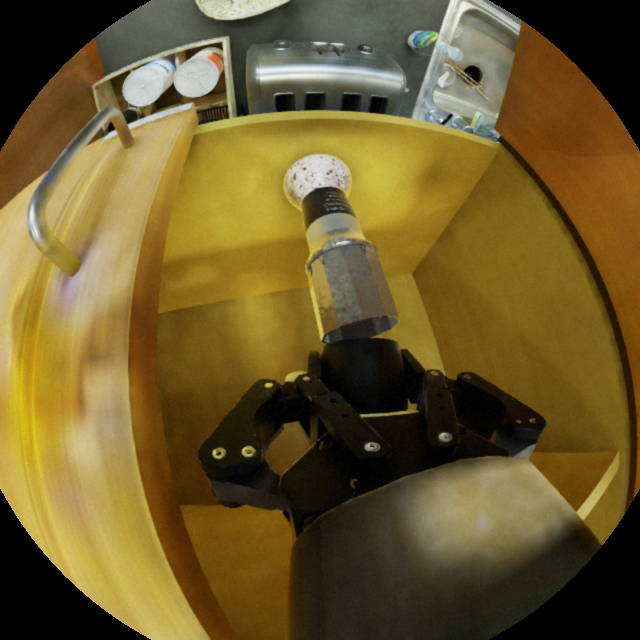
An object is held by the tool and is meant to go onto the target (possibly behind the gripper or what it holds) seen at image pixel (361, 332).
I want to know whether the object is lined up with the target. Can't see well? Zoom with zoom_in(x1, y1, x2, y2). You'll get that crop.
zoom_in(280, 280, 430, 430)
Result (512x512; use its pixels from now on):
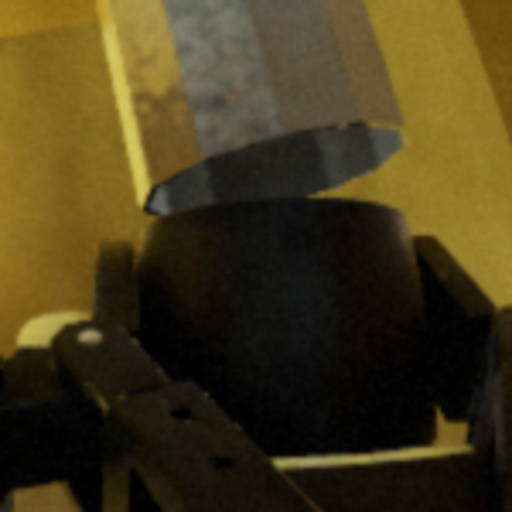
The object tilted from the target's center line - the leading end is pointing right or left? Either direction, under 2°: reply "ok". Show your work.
Leading end at [274, 226]
30 mm back along its center line: [280, 383]
If it were straight, that would be at [311, 378]
The difference has a component of 31.5 px left
At about 5.37 px/mm, that's 31.5 / 5.37 = 5.9 mm
Its rear end leans asin(5.9 / 30) = 11° that way, so its leading end points right
=> Right
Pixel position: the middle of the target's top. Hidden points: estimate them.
[277, 177]
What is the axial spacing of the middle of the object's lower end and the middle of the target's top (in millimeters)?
5.8
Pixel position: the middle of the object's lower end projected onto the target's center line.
[285, 208]
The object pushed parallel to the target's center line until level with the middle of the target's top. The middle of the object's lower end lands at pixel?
[266, 198]
